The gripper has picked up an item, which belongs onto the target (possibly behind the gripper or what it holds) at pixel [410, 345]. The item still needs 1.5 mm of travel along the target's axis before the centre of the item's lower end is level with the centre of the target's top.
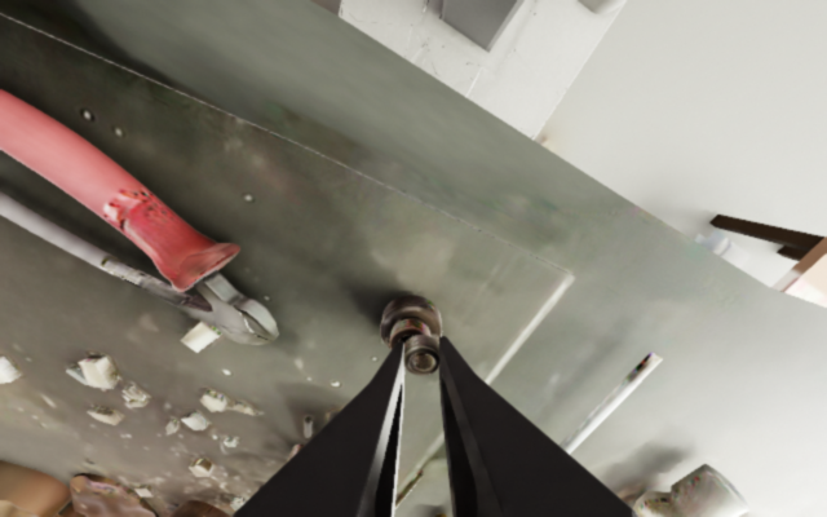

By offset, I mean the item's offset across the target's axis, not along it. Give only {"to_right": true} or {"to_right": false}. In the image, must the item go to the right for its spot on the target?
{"to_right": false}
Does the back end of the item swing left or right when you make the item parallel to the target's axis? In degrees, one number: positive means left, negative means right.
1
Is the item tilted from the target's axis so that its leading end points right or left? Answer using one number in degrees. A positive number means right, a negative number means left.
-1
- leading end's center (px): (421, 347)
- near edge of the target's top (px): (410, 328)
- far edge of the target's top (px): (409, 362)
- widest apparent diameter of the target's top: 42 px
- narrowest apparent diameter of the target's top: 32 px
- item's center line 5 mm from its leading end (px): (421, 356)
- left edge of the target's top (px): (389, 345)
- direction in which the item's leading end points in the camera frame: [0.02, -0.41, 0.91]
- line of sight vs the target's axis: 42°
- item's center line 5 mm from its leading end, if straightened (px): (421, 355)
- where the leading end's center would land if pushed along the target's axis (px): (421, 345)
